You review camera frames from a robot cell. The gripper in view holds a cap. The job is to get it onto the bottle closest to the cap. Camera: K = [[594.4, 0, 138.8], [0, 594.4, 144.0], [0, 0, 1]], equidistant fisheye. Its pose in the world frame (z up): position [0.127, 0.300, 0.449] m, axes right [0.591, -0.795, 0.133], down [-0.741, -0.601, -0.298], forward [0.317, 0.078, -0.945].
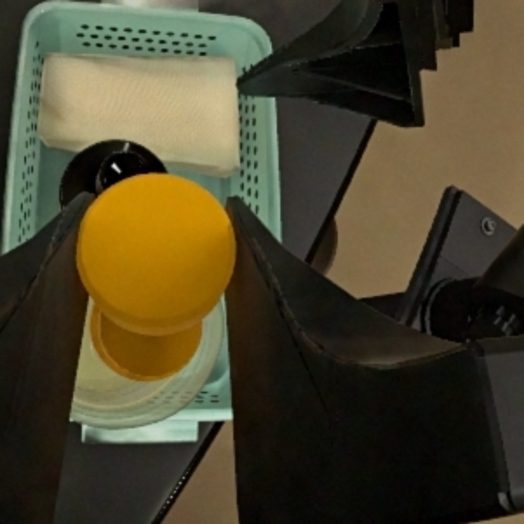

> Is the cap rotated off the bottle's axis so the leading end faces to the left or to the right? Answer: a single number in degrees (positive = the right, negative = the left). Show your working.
Leading end at (156, 263)
10 mm back along its center line: (155, 252)
If it were straight, that would be at (164, 258)
The difference has a component of 8.2 px to the left
At about 4.73 px/mm, that's 8.2 / 4.73 = 1.7 mm
Its back end leans asin(1.7 / 10) = 10° that way, so its leading end points to the right
Answer: 10
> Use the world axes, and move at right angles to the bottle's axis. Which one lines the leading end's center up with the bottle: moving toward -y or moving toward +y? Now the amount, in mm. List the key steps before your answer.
Move to the right ≈ 2.4 mm, along [0.60, -0.80, 0.00]
Move toward the bottom of the picture ≈ 13.9 mm, along [-0.80, -0.60, 0.00]
y: 2.4 × -0.8 + 13.9 × -0.6 = -10.3 mm
Answer: -y, 10.3 mm
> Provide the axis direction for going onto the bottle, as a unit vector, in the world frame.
[0.00, 0.00, -1.00]
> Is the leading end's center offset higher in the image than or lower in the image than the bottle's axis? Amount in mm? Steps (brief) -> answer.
Leading end at (156, 263), bottle at (151, 325)
Gap along the axis ≈ 23.5 mm
Pushed straight on, it lands at (142, 273)
Its miss has a component of 52.6 px toward the top of the picture
Scale that way ≈ 3.78 px/mm
Offset = 52.6 / 3.78 = 13.9 mm
Answer: higher, 13.9 mm
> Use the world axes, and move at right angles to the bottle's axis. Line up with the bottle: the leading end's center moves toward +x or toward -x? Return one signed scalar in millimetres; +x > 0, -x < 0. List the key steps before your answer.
Move to the right ≈ 2.4 mm, along [0.60, -0.80, 0.00]
Move toward the bottom of the picture ≈ 13.9 mm, along [-0.80, -0.60, 0.00]
x: 2.4 × 0.6 + 13.9 × -0.8 = -9.7 mm
Answer: -9.7
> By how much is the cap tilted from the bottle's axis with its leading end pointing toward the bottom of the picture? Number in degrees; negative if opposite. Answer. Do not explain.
8
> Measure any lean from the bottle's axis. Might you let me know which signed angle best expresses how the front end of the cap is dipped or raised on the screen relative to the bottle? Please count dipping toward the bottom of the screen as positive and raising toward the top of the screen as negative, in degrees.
+8°
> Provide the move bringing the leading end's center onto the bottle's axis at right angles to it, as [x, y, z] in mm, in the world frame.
[-9.7, -10.2, 0.0]
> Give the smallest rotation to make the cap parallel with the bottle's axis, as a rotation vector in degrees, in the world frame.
[13, 0, 0]
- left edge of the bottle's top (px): (98, 325)
